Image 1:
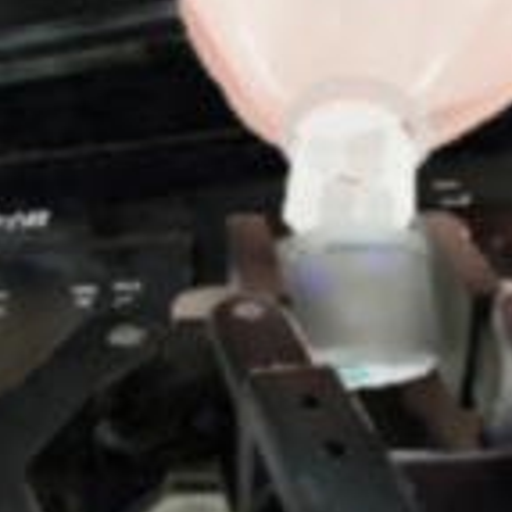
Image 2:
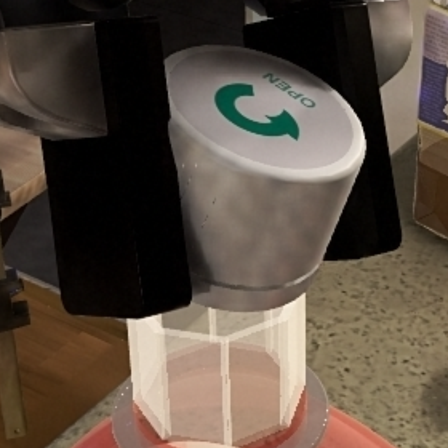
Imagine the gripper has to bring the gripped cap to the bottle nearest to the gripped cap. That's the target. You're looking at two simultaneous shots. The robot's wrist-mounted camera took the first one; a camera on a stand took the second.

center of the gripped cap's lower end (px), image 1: (343, 253)
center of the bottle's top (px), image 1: (347, 216)
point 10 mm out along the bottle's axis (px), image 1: (344, 255)
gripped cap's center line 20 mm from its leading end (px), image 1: (354, 354)
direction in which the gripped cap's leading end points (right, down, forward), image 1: [-0.03, -0.90, 0.43]
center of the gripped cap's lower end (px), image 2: (213, 234)
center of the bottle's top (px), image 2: (215, 287)
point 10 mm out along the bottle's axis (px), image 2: (213, 229)
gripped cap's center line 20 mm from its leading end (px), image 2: (255, 124)
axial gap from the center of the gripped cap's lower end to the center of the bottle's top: 9.4 mm
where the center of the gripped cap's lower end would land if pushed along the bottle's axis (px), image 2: (214, 288)
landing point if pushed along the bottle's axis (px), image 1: (345, 216)
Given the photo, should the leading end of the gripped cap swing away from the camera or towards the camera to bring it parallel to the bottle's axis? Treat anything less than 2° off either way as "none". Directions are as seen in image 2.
towards
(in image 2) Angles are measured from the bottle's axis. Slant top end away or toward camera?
away
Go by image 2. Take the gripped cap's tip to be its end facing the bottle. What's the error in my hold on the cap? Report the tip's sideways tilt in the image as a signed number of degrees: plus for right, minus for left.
-18°
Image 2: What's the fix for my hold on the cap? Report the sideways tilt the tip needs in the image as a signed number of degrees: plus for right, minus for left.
18°
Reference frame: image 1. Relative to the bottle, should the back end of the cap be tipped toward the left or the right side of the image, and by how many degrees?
Toward the left side, 9 degrees
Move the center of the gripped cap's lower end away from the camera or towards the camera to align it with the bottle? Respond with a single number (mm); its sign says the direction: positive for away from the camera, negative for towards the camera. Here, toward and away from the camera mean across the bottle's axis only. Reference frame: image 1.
-0.1
